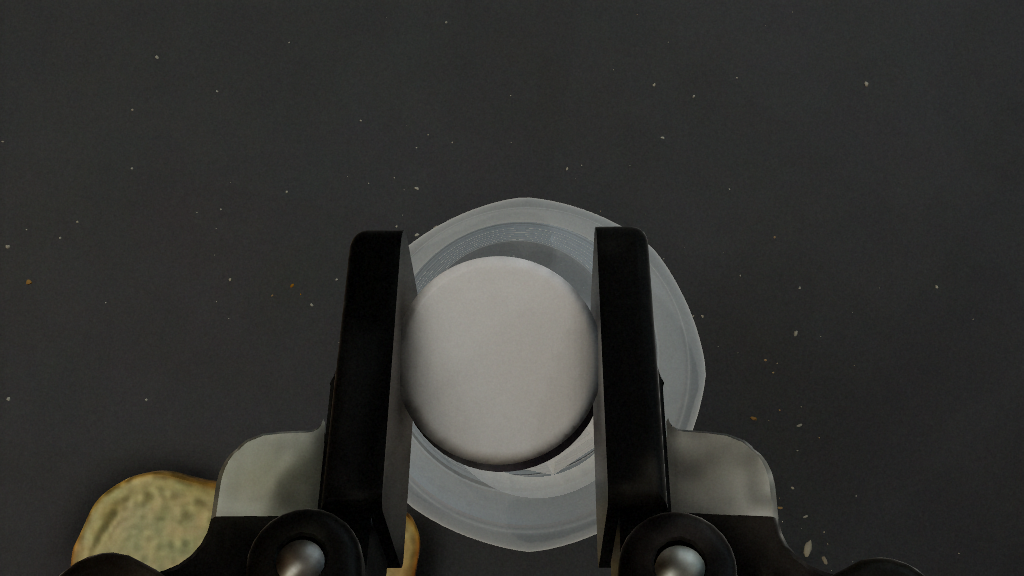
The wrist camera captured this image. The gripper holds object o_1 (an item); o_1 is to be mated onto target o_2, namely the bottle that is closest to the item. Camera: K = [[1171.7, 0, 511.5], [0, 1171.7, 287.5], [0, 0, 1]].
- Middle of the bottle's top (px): (538, 397)
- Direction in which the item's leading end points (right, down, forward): [0.02, 0.15, 0.99]
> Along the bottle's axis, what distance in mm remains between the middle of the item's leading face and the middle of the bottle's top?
Unclear when looking along the axis: about 0 to 12 mm. A look from the side would settle it.
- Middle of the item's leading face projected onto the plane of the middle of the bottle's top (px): (501, 367)
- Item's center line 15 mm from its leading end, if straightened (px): (502, 376)
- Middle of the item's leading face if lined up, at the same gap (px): (538, 399)
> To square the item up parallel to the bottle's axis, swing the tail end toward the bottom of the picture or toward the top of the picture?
Down
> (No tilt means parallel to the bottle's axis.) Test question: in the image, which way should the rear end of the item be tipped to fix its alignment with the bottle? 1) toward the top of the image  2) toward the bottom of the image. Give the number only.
2
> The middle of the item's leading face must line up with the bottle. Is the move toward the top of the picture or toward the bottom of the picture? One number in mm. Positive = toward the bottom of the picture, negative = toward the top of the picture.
4.1
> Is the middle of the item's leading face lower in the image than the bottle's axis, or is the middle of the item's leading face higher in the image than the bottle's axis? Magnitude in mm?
Higher, 4.1 mm
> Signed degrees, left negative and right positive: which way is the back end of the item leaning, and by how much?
-2°
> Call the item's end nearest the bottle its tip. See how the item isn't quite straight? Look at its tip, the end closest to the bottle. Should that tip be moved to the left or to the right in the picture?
Left
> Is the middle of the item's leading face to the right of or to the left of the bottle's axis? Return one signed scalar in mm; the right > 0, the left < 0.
-5.0
